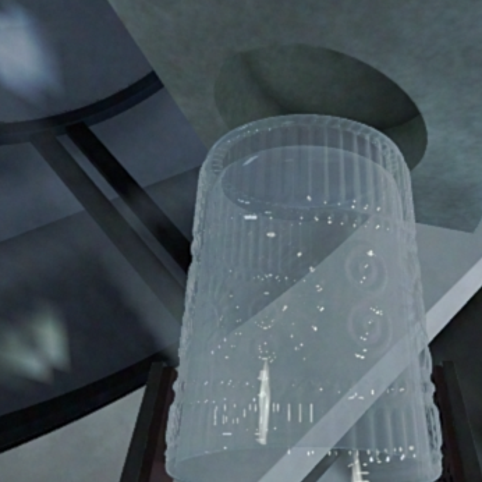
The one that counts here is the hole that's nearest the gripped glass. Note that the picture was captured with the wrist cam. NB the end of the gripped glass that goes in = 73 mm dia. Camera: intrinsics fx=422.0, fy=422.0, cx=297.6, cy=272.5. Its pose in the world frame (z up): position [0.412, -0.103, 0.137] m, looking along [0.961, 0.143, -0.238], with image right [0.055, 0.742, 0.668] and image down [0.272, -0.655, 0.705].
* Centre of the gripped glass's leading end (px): [304, 171]
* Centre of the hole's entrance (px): [317, 130]
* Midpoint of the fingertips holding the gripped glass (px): [301, 376]
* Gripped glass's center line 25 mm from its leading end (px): [303, 237]
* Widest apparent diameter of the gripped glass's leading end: 197 px
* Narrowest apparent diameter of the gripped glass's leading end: 99 px
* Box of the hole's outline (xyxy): [213, 42, 427, 186]
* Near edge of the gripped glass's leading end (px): [321, 111]
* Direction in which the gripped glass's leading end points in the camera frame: [0.01, -0.97, 0.26]
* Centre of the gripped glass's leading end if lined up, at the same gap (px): [307, 161]
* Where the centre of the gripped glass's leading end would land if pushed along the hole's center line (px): [313, 141]

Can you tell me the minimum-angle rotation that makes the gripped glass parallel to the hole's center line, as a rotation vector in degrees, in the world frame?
[16, 0, -1]

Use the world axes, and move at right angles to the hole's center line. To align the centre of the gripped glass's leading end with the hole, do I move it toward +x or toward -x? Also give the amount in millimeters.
7 mm -x

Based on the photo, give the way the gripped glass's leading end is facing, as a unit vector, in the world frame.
[-0.01, 0.68, -0.74]

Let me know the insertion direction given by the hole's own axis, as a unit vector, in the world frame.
[0.00, 0.85, -0.52]

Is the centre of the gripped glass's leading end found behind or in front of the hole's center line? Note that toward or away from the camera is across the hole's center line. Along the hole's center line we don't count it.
Behind

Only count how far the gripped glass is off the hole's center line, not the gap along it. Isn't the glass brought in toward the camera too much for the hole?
No

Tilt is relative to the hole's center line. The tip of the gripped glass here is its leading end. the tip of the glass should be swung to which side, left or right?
right

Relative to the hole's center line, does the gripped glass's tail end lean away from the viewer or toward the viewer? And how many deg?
3° toward

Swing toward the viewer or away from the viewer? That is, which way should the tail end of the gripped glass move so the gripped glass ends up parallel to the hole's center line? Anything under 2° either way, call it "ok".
Away
